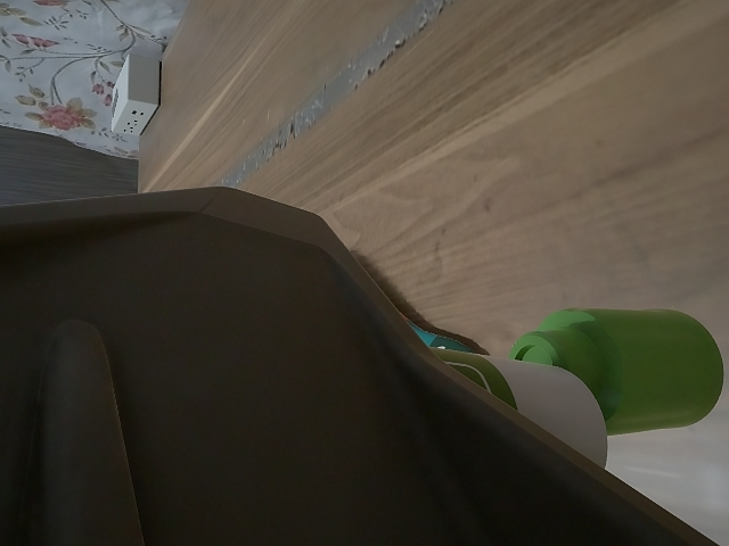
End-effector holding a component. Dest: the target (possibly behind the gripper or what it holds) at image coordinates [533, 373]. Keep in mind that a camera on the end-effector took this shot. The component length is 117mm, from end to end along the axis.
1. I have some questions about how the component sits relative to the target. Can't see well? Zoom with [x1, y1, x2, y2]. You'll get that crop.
[389, 206, 729, 546]
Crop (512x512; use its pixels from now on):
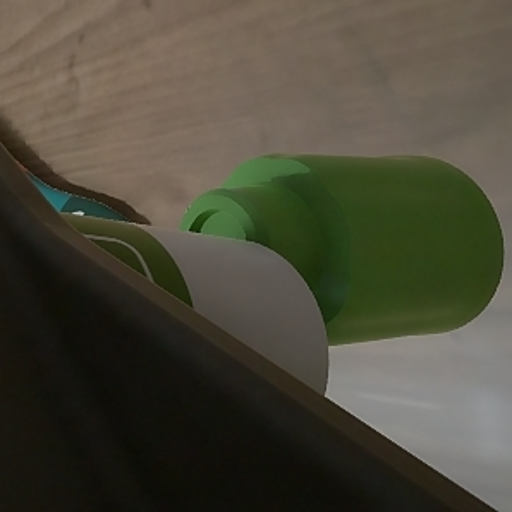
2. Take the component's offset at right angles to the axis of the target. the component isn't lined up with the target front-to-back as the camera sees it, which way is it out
forward, toward the camera
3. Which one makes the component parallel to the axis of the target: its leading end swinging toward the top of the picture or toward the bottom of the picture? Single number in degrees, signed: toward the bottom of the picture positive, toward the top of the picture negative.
-6
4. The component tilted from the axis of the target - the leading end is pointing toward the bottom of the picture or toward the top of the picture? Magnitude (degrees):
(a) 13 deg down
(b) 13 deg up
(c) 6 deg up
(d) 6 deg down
d
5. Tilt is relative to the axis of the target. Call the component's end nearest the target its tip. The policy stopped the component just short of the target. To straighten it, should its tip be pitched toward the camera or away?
Its tip should be pitched toward the camera.
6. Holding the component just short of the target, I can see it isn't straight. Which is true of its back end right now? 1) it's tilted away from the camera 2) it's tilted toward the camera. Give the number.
2
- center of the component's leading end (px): (236, 350)
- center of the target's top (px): (216, 251)
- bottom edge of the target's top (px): (225, 317)
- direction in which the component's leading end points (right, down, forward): [0.82, 0.18, 0.54]
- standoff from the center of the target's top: 1.9 mm
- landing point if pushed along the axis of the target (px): (254, 348)
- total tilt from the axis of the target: 8 deg
